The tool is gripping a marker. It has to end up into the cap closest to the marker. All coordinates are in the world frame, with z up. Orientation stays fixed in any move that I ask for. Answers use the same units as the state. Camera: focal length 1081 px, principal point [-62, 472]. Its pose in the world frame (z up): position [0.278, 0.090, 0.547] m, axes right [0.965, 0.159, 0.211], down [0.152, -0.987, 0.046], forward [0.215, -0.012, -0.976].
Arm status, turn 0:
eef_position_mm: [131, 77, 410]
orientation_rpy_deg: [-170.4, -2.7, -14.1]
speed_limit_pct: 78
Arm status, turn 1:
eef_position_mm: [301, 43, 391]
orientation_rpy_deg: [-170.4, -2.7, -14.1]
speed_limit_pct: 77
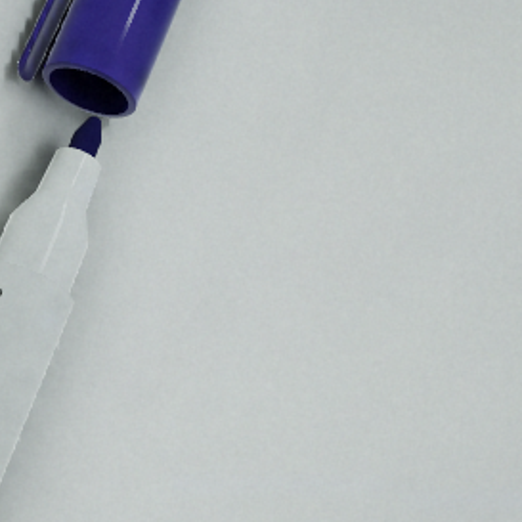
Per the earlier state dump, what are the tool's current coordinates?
[301, 43, 391]
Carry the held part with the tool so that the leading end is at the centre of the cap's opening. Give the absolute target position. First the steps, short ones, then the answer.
Now at [301, 43, 391]
Move by [-1, 5, -4]
x: 301 - 1 = 300
y: 43 + 5 = 48
z: 391 - 4 = 387
Answer: [300, 48, 387]
